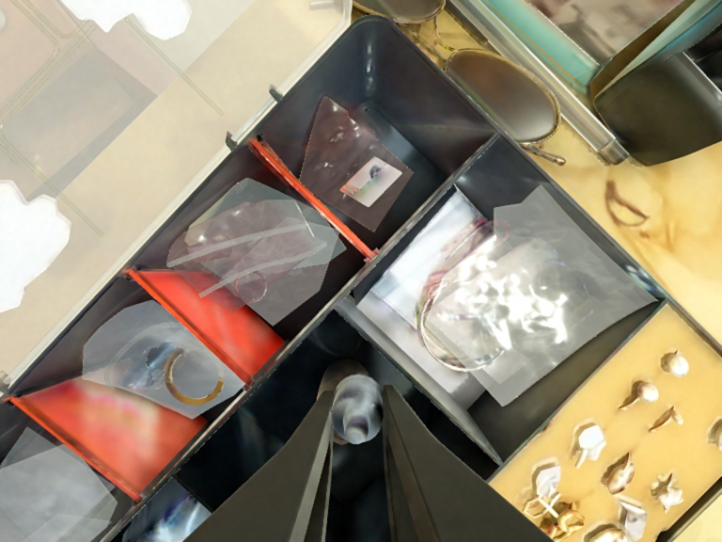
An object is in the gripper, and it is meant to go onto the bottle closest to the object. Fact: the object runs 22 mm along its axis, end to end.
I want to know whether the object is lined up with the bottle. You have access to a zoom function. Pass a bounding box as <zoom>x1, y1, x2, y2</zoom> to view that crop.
<zoom>280, 310, 440, 470</zoom>
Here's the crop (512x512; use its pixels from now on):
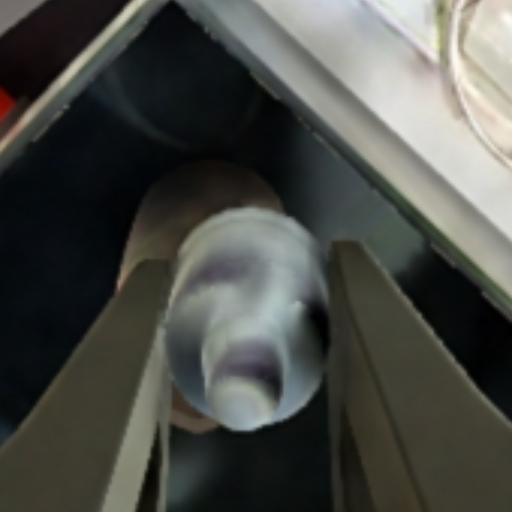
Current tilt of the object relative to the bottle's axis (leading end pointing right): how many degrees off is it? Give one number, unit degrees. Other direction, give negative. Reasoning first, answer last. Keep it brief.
Leading end at (252, 286)
20 mm back along its center line: (246, 388)
If it were straight, that would be at (250, 388)
The difference has a component of 4.9 px left
At about 11.93 px/mm, that's 4.9 / 11.93 = 0.4 mm
Its back end leans asin(0.4 / 20) = 1° that way, so its leading end points right
Final answer: 1
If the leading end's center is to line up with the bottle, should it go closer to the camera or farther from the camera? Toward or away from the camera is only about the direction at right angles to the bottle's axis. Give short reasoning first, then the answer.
Leading end at (252, 286), bottle at (197, 372)
Gap along the axis ≈ 0.9 mm
Pushed straight on, it lands at (252, 282)
Its miss has a component of 93.6 px closer to the camera
Scale that way ≈ 9.47 px/mm
Offset = 93.6 / 9.47 = 9.9 mm
Final answer: Farther
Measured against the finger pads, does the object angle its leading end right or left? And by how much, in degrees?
Right, 2°
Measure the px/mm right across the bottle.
9.6
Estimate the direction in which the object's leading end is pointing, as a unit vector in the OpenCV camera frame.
[0.02, -0.04, 1.00]
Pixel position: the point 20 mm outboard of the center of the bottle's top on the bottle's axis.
(184, 492)
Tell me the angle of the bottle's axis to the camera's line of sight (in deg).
28°
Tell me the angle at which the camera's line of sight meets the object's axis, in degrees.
23°
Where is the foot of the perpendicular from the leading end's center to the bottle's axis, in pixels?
(197, 377)
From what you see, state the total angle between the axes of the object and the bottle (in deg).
1°
